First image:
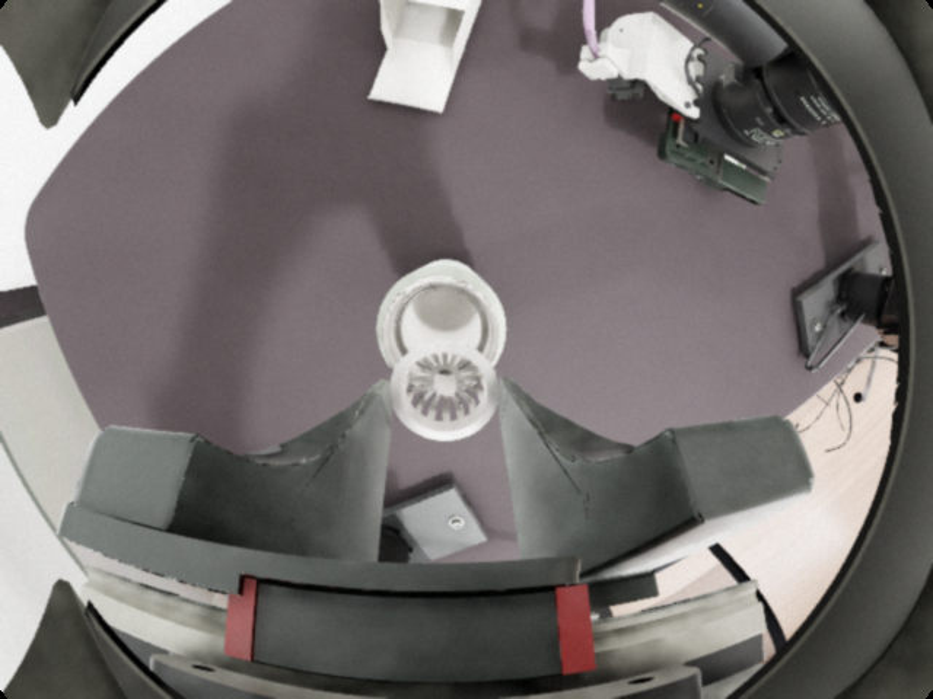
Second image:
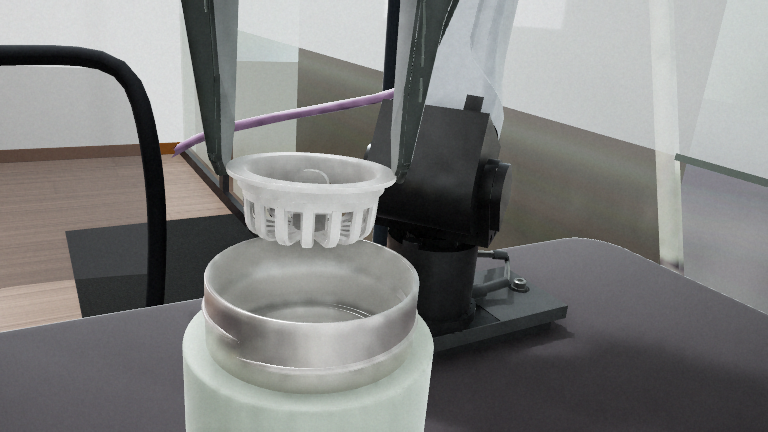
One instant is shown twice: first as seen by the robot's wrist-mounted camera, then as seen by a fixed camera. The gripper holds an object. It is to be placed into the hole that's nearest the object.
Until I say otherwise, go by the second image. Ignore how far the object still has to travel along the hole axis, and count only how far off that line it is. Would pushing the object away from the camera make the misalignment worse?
Yes

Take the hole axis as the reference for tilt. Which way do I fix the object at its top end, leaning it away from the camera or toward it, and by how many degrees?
Toward the camera, 4°

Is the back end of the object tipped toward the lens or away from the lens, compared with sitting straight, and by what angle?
Away from the lens, 4°

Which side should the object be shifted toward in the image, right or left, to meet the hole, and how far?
Right, 1.5 mm

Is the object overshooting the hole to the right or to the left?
left

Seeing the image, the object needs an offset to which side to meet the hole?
The right
